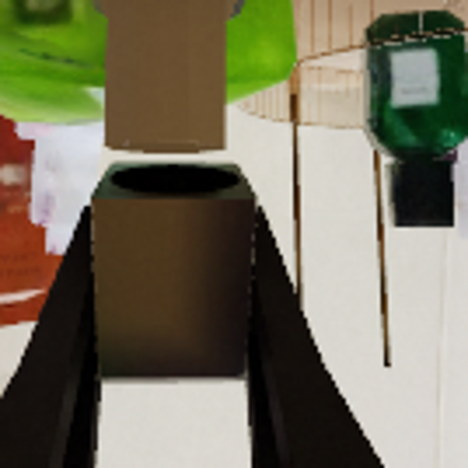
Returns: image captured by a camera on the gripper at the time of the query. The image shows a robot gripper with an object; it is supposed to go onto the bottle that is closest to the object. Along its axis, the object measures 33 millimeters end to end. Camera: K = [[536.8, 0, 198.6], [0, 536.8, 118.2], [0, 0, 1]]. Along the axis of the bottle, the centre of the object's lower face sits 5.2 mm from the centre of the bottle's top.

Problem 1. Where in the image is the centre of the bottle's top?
(166, 148)
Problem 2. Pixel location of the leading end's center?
(174, 177)
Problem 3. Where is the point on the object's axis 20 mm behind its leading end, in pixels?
(173, 278)
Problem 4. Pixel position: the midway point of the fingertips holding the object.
(173, 212)
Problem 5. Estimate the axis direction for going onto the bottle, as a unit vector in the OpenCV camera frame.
[0.00, -0.99, 0.16]
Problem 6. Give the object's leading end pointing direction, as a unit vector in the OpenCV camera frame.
[0.02, -0.99, -0.11]
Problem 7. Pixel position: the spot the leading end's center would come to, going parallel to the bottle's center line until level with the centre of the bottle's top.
(174, 150)
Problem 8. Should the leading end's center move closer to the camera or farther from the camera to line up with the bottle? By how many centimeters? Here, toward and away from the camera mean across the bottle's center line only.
Can't tell exactly from this view: somewhere between 1.50 cm closer and 1.10 cm farther. I'd look again from closer, or from another side.
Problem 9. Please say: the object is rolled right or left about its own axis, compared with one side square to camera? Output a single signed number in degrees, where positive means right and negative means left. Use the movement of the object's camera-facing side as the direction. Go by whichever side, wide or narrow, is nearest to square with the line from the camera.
0
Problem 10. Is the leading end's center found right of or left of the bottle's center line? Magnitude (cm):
0.16 cm right
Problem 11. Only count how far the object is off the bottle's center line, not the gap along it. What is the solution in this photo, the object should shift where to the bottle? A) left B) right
A
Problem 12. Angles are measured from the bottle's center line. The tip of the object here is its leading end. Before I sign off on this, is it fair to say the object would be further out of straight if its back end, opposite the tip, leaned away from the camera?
Yes
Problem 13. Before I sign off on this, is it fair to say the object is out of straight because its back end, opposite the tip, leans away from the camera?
Yes
